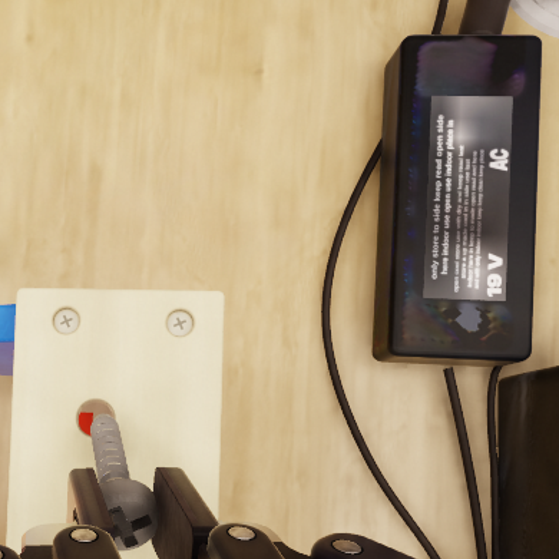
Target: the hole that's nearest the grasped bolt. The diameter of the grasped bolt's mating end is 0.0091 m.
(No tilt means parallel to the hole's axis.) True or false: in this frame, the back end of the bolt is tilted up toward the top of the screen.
False
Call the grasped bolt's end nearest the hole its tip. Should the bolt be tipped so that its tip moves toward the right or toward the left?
Its tip should move toward the right.
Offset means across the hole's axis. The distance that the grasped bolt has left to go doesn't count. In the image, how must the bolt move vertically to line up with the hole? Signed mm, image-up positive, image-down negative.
+1 mm
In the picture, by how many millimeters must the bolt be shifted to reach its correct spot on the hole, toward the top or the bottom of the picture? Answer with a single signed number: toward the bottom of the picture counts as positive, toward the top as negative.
-1 mm
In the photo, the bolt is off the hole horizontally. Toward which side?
The right side
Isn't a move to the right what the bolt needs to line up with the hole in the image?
No
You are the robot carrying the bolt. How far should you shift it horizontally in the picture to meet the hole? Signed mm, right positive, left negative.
-2 mm
